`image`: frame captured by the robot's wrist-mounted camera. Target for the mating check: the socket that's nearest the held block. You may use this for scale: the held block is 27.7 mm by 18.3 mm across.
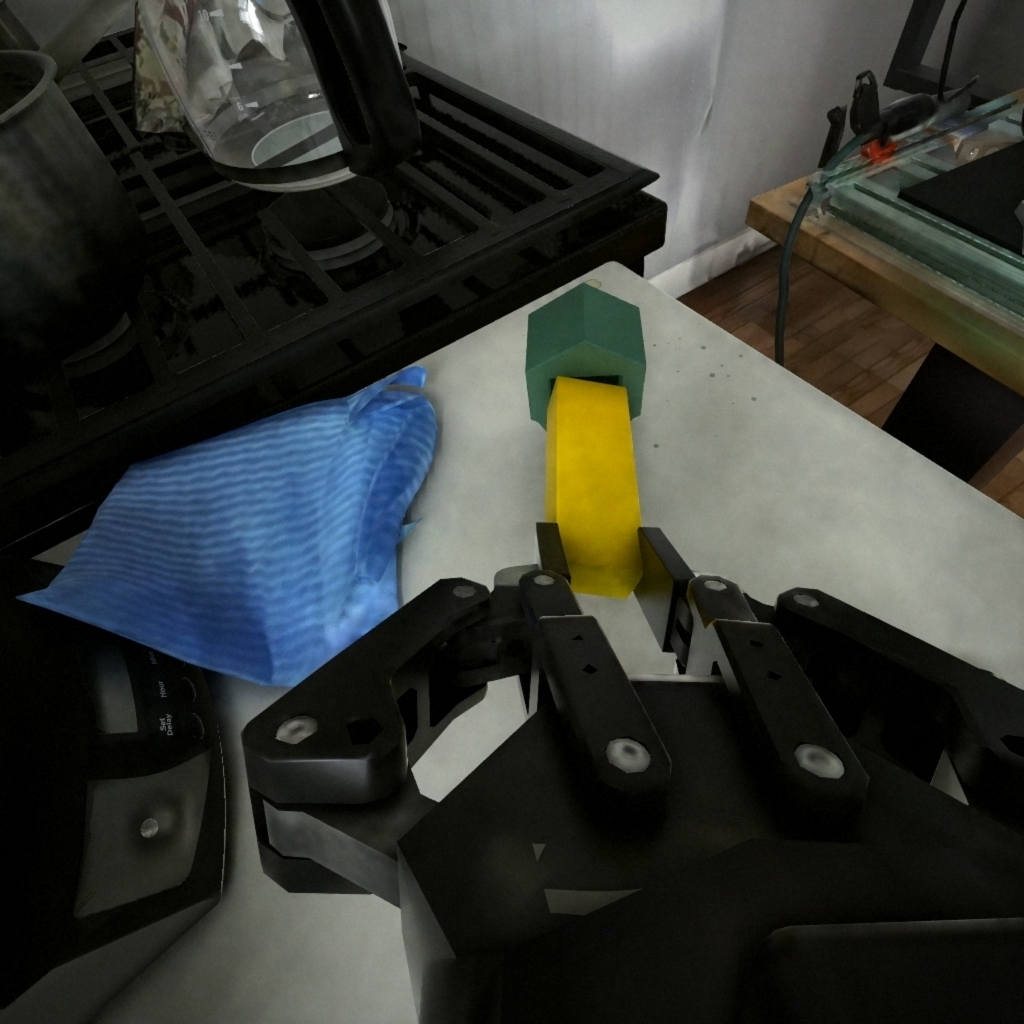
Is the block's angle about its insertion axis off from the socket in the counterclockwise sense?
No.
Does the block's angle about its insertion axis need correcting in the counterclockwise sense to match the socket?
Yes.
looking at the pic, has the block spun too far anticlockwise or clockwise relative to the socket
clockwise
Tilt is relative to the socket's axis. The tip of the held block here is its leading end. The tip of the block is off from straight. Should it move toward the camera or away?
toward
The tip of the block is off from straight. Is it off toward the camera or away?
away
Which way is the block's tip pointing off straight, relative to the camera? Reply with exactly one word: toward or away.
away
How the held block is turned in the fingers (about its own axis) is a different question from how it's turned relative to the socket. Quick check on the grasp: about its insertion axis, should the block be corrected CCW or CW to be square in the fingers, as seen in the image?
CCW
